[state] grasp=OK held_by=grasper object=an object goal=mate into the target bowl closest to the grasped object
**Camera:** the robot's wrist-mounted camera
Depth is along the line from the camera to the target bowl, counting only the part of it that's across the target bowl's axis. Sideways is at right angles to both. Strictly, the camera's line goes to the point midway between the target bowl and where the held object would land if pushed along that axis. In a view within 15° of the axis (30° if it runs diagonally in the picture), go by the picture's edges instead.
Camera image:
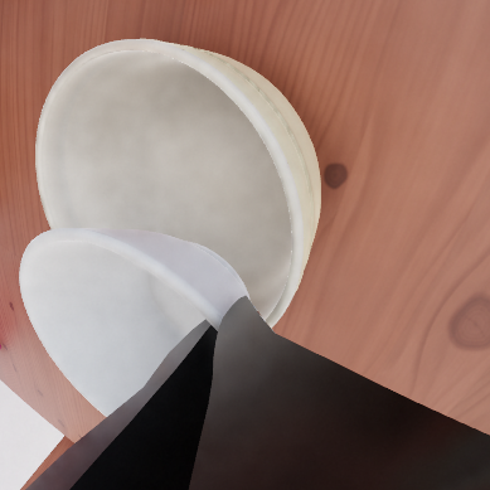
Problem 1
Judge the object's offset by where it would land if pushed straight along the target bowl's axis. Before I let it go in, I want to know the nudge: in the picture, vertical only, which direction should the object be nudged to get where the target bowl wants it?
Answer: Up
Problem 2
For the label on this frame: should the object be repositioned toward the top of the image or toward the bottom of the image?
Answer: Top
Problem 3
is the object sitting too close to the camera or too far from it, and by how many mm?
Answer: too close to the camera, 2 mm
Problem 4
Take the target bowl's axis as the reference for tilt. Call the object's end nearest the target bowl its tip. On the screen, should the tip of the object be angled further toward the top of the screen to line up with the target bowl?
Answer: No
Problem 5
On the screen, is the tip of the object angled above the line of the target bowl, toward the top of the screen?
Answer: Yes
